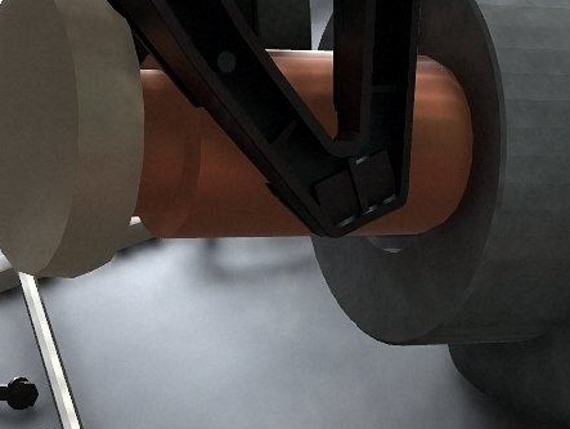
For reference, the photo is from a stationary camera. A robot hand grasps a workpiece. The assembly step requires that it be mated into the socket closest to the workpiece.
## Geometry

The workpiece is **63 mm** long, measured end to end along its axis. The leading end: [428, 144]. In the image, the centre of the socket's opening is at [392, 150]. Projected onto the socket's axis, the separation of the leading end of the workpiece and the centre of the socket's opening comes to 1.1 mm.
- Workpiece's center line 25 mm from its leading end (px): [275, 143]
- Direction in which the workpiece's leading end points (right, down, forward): [0.91, -0.04, 0.42]
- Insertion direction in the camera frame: [0.90, -0.04, 0.43]
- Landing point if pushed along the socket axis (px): [434, 144]

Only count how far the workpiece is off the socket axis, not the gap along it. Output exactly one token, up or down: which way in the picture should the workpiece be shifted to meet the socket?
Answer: down

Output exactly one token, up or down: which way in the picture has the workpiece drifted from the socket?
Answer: up

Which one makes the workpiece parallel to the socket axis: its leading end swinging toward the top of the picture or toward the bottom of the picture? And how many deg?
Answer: 0.5° down

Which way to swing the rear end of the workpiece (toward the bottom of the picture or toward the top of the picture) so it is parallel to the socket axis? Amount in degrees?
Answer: 0.5° up

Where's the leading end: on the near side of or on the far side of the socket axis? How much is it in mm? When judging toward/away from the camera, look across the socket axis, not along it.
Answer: 11.8 mm to the near side

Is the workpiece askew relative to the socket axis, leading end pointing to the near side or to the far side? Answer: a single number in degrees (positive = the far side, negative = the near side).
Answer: -0.4
